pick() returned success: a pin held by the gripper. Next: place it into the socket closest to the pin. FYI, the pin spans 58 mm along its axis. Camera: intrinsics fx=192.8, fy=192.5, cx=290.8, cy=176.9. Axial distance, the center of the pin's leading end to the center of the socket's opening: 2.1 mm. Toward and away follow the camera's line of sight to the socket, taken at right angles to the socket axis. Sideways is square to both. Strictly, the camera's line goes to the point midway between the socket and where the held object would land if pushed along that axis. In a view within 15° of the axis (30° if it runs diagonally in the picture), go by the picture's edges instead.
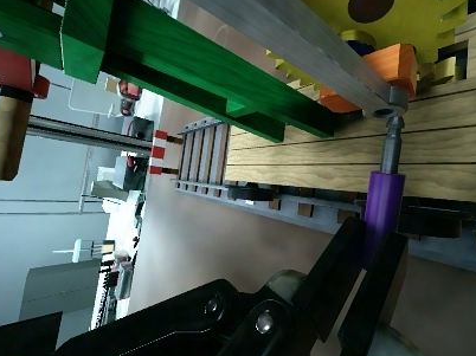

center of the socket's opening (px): [384, 113]
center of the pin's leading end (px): [396, 117]
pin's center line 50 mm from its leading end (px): [376, 248]
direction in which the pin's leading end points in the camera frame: [0.06, -0.98, -0.16]
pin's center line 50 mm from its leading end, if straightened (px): [386, 261]
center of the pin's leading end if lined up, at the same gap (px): [383, 119]
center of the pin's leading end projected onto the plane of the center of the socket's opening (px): [396, 111]

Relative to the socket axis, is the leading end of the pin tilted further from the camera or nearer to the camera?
nearer

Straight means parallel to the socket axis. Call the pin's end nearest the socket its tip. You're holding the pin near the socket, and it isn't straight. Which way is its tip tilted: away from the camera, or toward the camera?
toward

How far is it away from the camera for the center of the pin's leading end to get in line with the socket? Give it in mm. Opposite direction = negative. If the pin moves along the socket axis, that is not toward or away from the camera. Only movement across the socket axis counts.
0.9

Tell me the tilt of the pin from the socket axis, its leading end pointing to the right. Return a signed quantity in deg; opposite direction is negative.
4

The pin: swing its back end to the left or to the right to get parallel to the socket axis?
right
